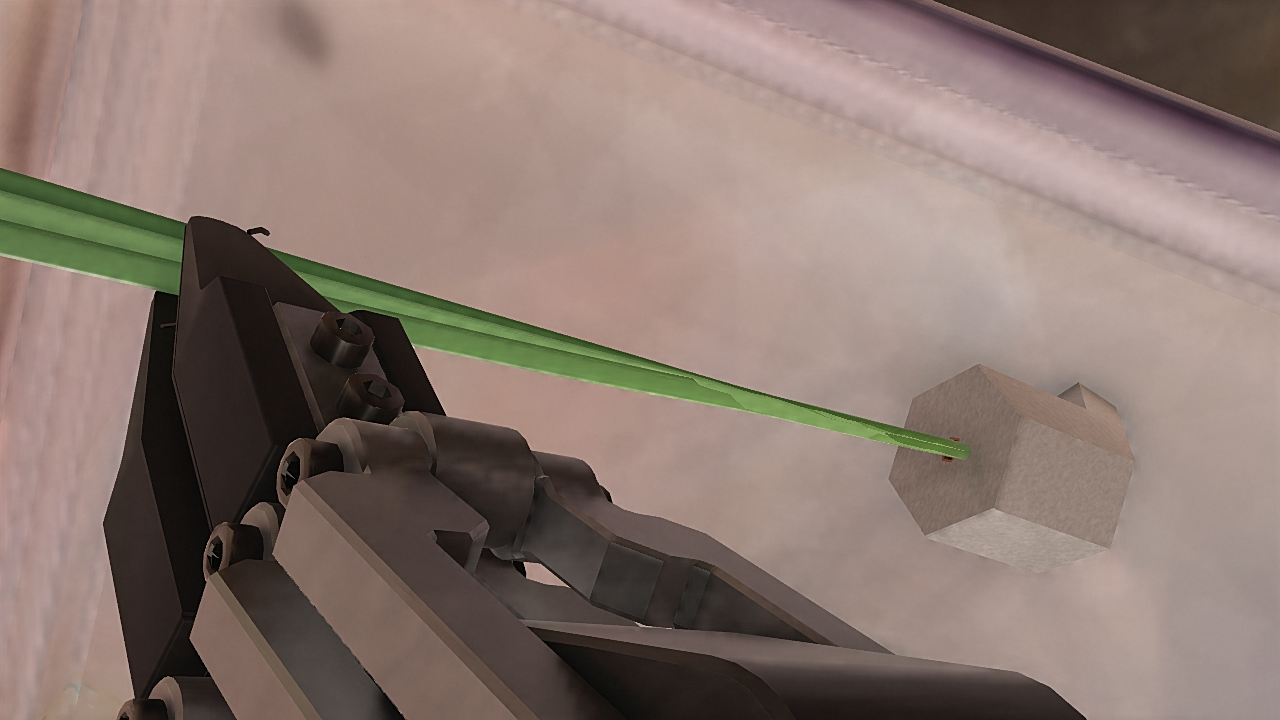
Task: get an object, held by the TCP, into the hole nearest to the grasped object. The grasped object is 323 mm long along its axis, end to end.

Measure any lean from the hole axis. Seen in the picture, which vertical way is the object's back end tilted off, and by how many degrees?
Down, 4°
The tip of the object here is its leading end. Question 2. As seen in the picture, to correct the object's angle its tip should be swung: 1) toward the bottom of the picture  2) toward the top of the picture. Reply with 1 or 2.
1
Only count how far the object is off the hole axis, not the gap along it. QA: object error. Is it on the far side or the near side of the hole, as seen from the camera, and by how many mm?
Near side, 6.6 mm
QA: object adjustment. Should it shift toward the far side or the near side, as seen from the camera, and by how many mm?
Far side, 6.6 mm
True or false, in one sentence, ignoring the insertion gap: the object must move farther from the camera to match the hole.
True, it must move farther from the camera.
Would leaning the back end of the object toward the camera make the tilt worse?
Yes
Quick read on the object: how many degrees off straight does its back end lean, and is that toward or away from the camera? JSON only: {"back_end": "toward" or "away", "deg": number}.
{"back_end": "toward", "deg": 10}
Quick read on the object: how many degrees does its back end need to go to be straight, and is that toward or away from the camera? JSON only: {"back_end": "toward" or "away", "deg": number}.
{"back_end": "away", "deg": 10}
